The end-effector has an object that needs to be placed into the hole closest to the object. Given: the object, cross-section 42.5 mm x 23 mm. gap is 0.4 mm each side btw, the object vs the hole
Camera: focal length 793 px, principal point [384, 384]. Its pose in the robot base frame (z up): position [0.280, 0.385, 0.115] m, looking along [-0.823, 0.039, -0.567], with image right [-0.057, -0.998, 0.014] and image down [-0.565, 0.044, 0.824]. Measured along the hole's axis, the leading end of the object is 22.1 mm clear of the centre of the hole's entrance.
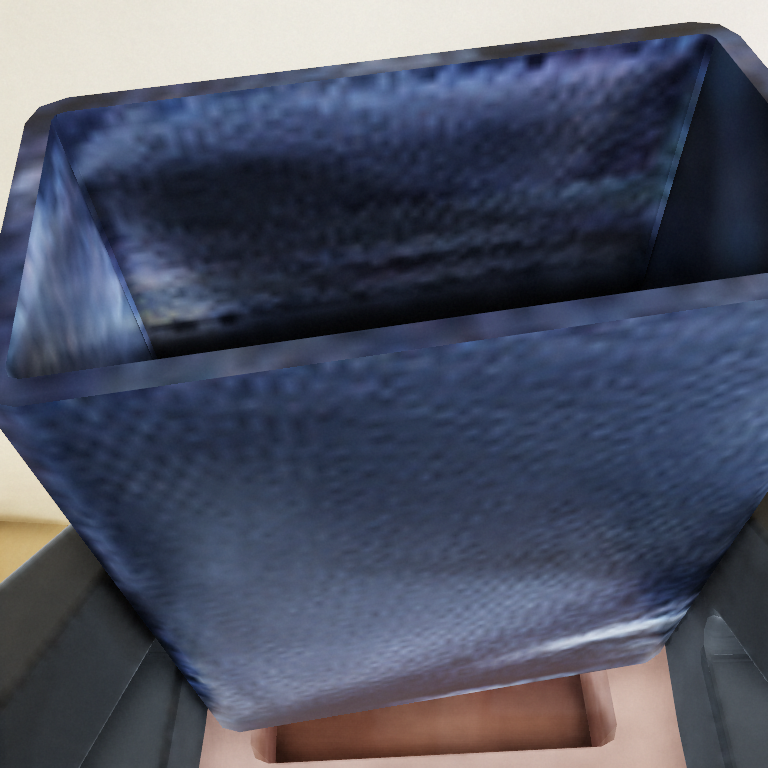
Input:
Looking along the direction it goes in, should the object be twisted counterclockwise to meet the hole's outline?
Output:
No.
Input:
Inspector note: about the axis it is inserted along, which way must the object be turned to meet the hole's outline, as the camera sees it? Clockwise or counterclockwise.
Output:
clockwise
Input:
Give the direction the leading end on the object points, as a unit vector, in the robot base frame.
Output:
[-1.00, 0.02, 0.06]
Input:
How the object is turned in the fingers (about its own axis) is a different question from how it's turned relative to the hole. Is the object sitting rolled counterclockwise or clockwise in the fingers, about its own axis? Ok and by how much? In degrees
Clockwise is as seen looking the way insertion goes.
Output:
counterclockwise, 9°
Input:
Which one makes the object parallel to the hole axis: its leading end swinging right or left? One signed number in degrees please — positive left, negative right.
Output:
-1
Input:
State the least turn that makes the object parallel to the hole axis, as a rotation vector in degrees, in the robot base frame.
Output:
[0, -3, 1]
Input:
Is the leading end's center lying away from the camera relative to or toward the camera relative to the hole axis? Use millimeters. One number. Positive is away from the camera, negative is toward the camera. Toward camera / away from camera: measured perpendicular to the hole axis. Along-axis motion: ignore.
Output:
0.4
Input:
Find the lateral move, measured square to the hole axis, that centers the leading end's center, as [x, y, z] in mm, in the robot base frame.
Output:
[0.0, -0.1, 0.4]
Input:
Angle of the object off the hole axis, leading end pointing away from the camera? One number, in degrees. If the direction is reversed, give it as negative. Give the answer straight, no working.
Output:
-3
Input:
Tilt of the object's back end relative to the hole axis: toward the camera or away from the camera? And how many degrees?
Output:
away, 3°
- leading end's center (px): [423, 585]
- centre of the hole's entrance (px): [427, 651]
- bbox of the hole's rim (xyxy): [249, 551, 620, 764]
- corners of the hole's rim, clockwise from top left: [259, 570], [583, 551], [620, 745], [249, 764]
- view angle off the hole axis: 16°
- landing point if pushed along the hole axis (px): [426, 648]
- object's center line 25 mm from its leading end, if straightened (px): [418, 468]
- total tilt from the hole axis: 4°
